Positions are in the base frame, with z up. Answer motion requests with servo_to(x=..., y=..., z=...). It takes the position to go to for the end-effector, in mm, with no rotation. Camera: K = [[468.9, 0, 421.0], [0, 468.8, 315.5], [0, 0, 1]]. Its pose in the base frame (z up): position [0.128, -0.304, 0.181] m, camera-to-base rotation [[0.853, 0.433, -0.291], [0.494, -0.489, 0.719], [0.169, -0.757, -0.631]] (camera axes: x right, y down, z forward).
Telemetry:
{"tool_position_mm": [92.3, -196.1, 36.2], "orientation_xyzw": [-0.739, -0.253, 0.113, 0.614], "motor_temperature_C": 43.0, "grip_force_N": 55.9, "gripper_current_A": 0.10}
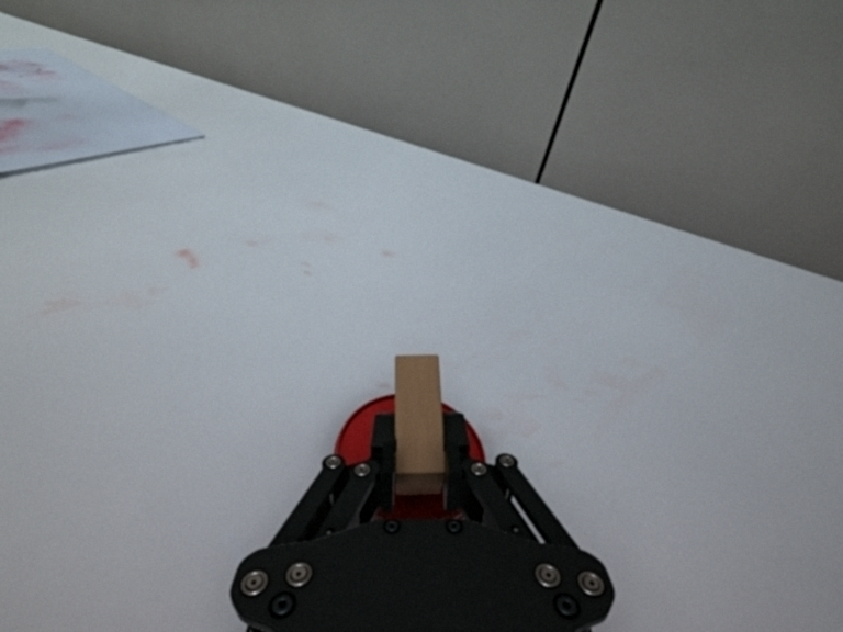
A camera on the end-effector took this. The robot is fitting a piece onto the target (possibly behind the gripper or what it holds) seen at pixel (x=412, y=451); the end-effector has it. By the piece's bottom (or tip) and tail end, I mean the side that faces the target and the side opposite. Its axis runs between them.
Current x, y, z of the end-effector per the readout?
[92.3, -196.1, 36.2]

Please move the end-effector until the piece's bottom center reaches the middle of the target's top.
servo_to(x=92.5, y=-196.8, z=27.0)
